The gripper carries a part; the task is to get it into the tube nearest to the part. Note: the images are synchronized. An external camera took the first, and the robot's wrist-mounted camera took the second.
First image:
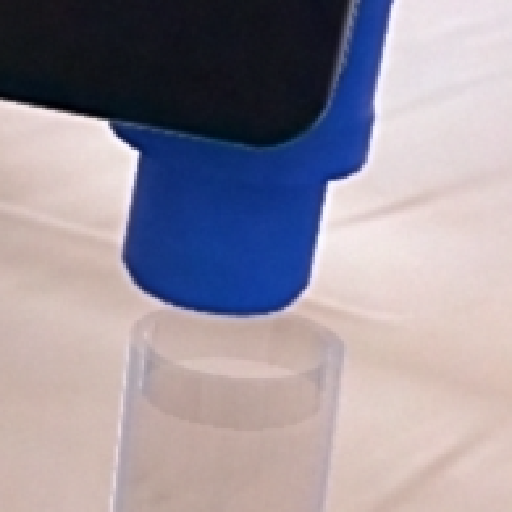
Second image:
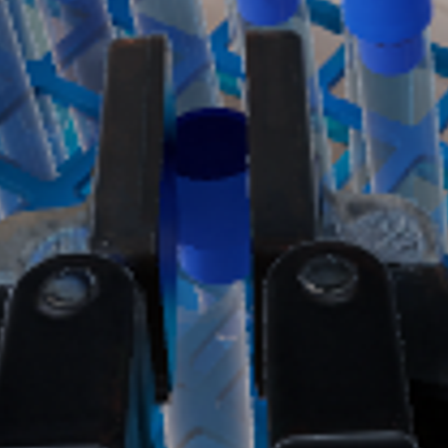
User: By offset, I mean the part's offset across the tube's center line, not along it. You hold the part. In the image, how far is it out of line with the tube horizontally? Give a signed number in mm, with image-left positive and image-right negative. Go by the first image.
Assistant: +1.6 mm
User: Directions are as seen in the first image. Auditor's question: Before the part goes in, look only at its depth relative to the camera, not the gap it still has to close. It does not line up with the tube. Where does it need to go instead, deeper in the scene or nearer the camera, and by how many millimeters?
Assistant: Deeper in the scene, 3.4 mm
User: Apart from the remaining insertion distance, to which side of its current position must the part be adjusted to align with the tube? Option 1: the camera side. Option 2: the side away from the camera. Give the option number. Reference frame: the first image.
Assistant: 2
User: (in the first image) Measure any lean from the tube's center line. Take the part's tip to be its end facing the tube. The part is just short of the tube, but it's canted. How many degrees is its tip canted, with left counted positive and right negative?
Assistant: +4°
